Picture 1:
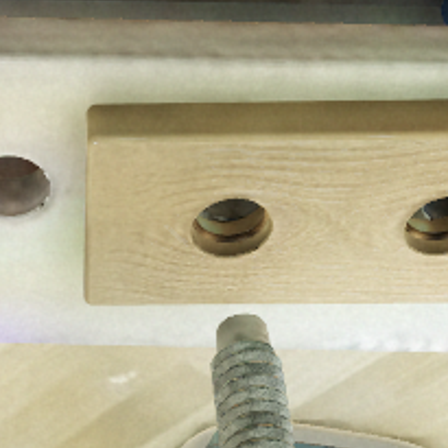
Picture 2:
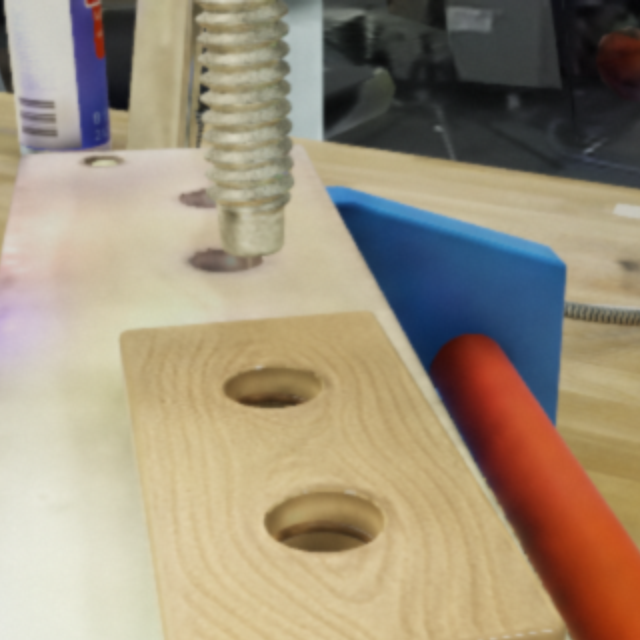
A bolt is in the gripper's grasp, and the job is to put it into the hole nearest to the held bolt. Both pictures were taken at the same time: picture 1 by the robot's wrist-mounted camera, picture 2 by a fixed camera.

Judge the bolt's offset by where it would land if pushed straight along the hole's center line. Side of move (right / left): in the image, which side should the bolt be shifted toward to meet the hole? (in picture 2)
Right
